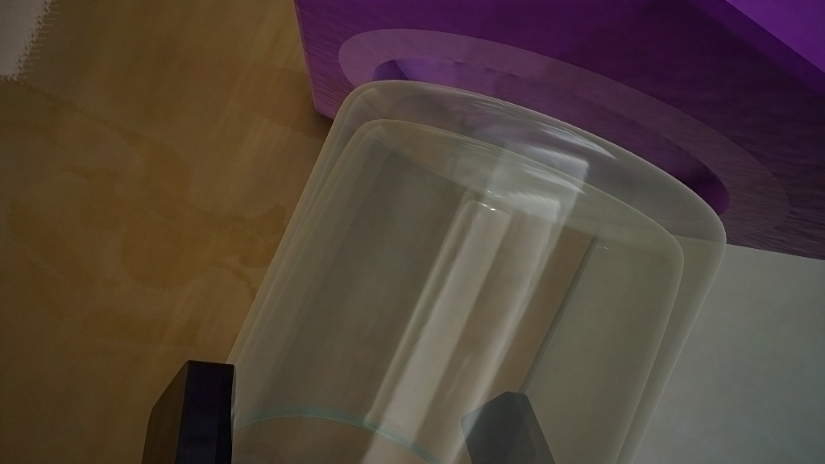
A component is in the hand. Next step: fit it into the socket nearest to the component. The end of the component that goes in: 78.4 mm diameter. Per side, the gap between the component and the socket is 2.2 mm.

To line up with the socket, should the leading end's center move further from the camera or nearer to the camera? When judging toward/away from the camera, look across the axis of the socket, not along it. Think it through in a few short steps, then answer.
Leading end at (520, 163), socket at (527, 152)
Gap along the axis ≈ 5.7 mm
Pushed straight in, it lands at (531, 139)
Its miss has a component of 13.9 px nearer to the camera
Scale that way ≈ 1.14 px/mm
Offset = 13.9 / 1.14 = 12.2 mm
Answer: further

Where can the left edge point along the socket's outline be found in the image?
(377, 94)

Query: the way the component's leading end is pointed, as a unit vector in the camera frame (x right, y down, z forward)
[0.40, -0.92, -0.04]

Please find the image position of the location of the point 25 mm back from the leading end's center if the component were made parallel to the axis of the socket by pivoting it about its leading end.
(473, 268)

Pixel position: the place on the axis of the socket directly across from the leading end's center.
(517, 174)

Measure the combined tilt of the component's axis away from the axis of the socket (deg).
0
